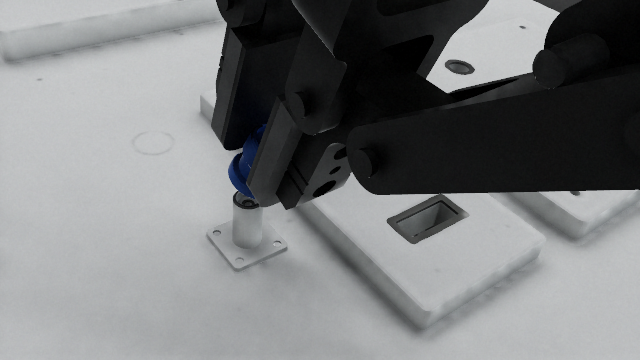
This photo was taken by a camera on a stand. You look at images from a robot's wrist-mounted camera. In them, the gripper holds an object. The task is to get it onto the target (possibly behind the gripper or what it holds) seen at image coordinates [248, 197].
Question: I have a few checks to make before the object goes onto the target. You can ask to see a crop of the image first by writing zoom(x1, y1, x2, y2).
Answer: zoom(200, 130, 300, 230)
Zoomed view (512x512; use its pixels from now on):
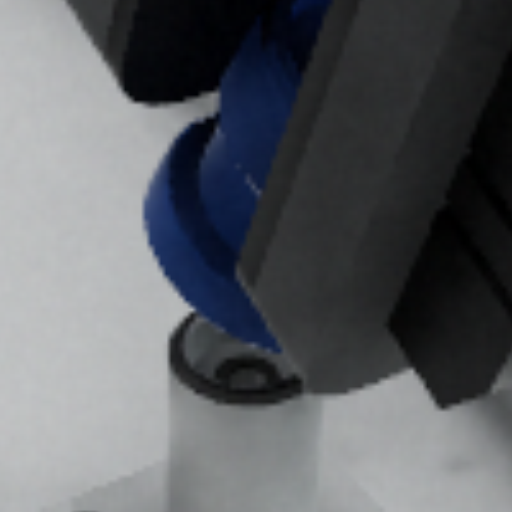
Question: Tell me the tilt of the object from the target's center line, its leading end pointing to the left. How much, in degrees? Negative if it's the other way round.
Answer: +21
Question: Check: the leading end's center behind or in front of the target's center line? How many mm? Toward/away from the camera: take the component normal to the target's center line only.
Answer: 3.0 mm behind
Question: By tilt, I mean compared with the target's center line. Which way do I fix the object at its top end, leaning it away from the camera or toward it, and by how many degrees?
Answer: Away from the camera, 10°
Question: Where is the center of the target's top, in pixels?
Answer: (248, 344)
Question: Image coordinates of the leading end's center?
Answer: (269, 249)
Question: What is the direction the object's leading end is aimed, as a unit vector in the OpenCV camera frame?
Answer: [-0.47, 0.60, 0.65]
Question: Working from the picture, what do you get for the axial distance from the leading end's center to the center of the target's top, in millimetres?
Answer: 4.1
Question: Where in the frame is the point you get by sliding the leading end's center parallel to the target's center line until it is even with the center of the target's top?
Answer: (267, 309)
